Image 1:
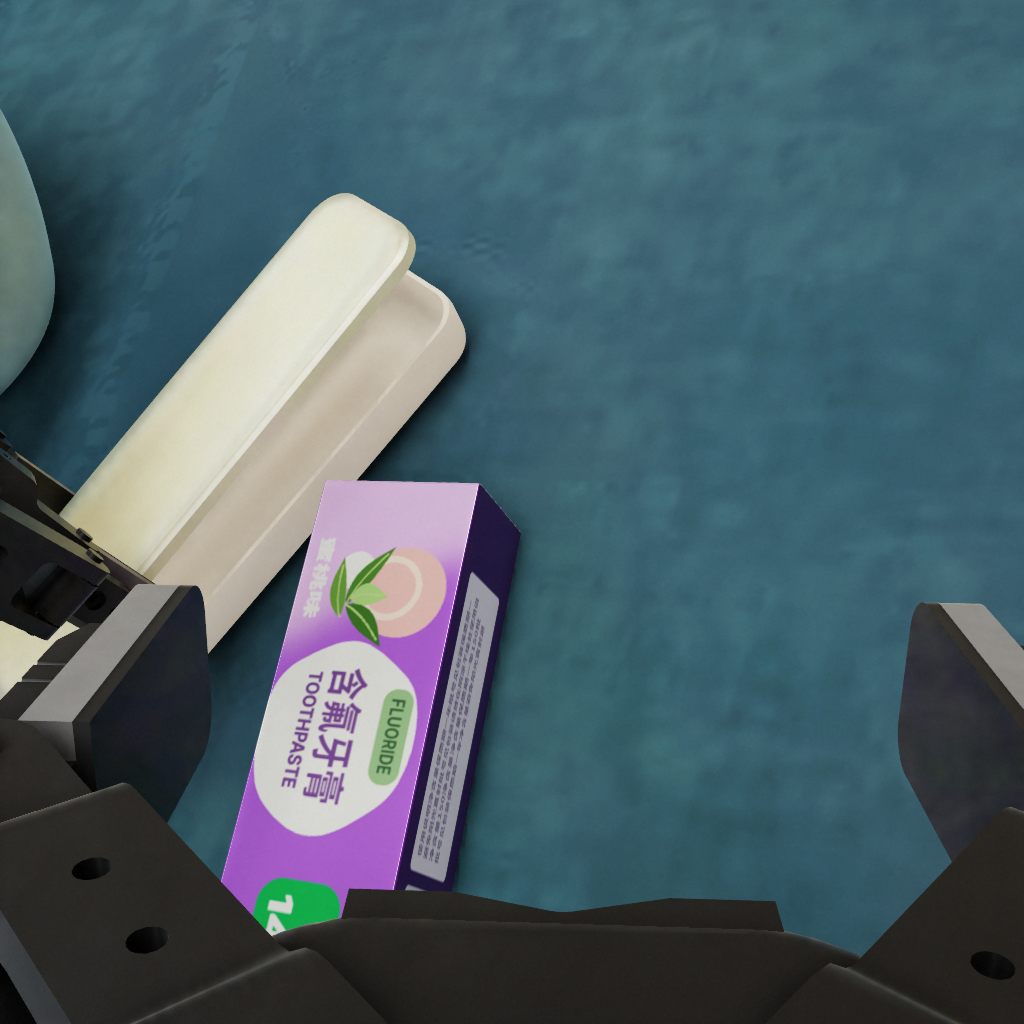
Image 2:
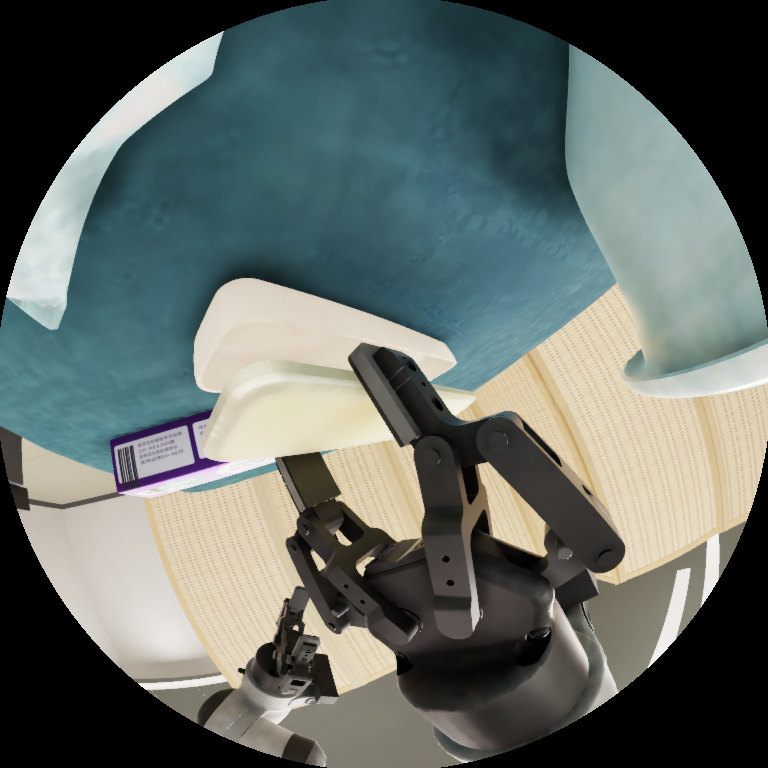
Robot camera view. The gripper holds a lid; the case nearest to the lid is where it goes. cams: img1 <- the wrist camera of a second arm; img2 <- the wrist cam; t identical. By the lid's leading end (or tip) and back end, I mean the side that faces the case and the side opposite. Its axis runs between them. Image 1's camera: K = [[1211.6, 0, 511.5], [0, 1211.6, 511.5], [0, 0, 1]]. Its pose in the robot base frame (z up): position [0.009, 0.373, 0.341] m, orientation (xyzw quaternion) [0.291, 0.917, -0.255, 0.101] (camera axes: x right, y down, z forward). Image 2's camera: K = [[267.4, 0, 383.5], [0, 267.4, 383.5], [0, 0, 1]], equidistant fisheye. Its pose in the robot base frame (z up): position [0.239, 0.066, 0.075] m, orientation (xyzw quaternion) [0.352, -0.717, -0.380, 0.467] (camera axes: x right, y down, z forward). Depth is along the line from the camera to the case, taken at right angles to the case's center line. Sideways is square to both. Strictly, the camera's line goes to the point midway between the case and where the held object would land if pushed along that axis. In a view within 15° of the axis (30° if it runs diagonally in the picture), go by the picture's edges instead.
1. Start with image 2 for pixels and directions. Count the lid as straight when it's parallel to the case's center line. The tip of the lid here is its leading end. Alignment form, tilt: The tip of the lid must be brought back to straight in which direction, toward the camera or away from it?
The tip must be brought back 7° toward the camera.
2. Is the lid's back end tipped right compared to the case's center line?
Yes
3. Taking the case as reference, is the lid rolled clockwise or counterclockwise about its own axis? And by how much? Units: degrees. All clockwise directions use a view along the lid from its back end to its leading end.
2° clockwise
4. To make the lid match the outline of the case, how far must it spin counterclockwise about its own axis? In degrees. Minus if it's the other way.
2
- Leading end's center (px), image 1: (191, 450)
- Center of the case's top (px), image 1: (235, 484)
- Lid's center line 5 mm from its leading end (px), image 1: (181, 443)
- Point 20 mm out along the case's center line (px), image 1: (203, 458)
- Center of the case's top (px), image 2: (374, 371)
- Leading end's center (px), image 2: (393, 411)
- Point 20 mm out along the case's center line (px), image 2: (388, 401)
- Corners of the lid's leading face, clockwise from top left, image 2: (244, 348), (476, 391), (429, 426), (193, 451)
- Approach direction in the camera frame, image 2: [-0.40, -0.87, 0.28]
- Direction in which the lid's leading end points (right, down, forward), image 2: [-0.47, -0.79, 0.39]
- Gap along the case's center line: 26 mm
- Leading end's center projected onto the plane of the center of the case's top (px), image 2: (374, 371)
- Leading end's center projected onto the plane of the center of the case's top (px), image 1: (234, 485)
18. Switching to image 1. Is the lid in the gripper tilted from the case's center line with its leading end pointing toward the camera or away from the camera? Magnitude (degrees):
8° toward
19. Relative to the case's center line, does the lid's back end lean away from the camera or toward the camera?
Away
